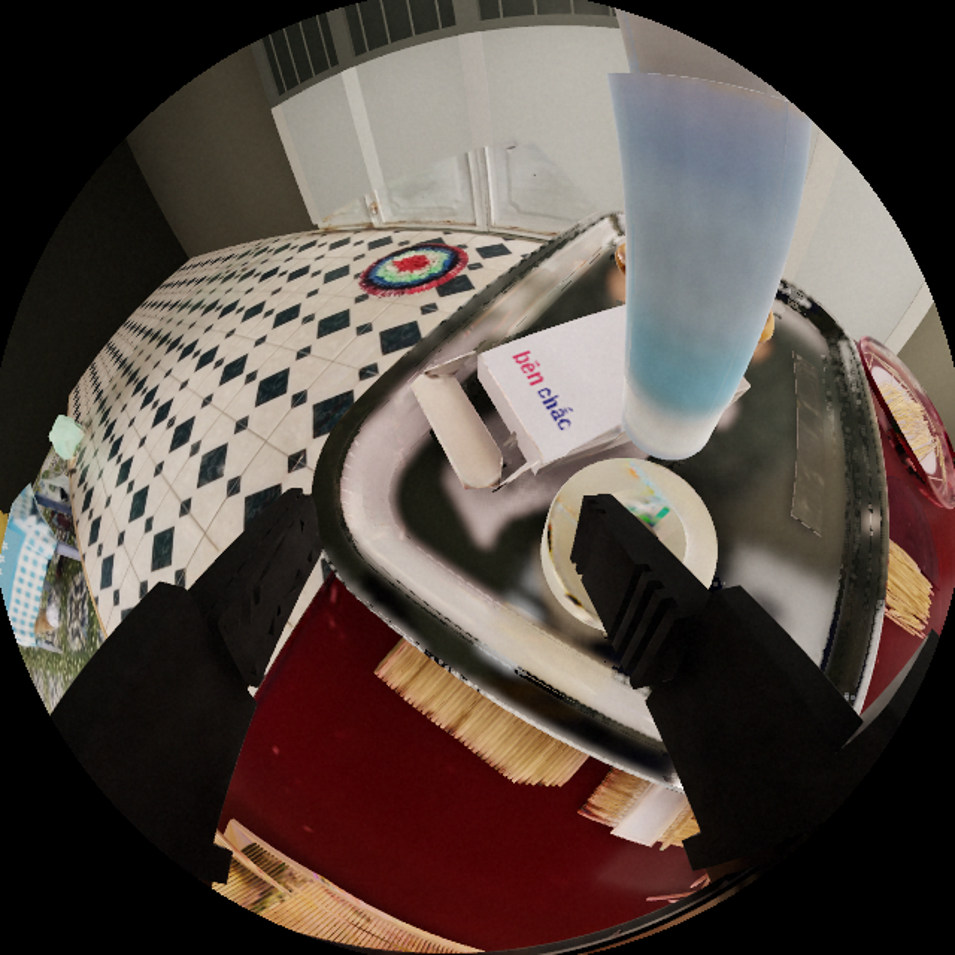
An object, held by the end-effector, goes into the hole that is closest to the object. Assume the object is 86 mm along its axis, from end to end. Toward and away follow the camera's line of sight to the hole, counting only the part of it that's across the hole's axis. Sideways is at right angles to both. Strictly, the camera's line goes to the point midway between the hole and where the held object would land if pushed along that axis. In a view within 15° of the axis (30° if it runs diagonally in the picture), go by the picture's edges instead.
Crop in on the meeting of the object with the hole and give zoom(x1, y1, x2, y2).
zoom(425, 230, 955, 760)
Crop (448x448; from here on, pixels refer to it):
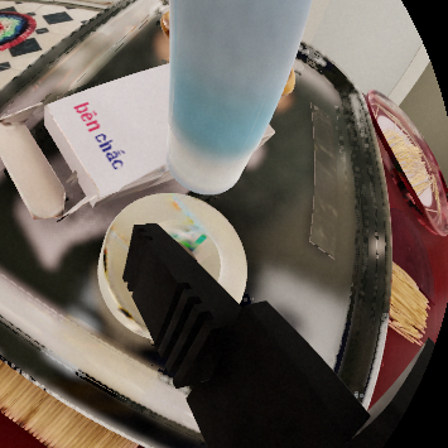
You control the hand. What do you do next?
Swing the object's rear end 6° right and 11° farther from the camera, pivoting on its leading end. Shift the object 12.4 mm right and 14.5 mm closer to the camera. Then push it straight in.
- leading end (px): (204, 157)
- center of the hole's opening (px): (181, 260)
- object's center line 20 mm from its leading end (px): (219, 103)
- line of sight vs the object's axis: 36°
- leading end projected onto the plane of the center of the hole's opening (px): (176, 204)
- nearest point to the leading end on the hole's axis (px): (217, 226)
